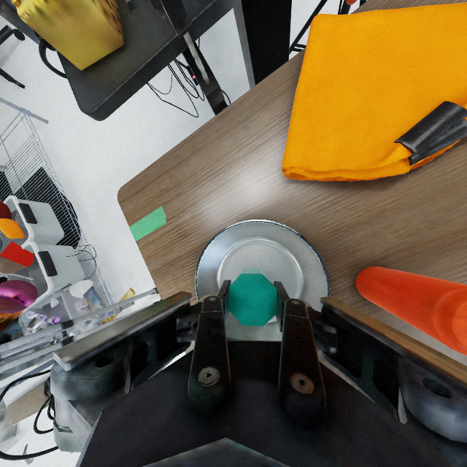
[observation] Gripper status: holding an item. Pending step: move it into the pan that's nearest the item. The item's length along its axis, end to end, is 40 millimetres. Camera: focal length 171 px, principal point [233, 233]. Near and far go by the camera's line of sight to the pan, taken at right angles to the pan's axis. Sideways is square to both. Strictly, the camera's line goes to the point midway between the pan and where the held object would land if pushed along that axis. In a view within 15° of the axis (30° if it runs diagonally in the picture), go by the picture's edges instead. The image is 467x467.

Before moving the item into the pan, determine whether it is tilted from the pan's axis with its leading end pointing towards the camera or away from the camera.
away
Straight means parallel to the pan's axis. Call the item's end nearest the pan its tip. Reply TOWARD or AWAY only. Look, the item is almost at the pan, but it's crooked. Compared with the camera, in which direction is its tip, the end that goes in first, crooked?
AWAY
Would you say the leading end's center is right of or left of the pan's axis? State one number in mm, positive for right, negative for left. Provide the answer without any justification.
-3
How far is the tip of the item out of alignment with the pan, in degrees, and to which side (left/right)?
5 degrees, left
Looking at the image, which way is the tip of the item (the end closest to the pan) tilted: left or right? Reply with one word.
left
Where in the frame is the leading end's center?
[252, 288]
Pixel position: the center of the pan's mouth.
[255, 286]
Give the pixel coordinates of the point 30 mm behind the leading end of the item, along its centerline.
[252, 296]
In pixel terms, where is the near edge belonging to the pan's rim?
[281, 226]
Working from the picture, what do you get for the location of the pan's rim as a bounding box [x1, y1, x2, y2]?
[197, 222, 326, 351]
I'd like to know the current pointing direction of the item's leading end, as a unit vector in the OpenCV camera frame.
[0.10, 0.10, 0.99]
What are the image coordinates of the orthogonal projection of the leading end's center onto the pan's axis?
[254, 289]
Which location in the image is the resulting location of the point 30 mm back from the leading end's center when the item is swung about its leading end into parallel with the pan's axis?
[246, 300]
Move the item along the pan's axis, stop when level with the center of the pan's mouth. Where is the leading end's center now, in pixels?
[253, 285]
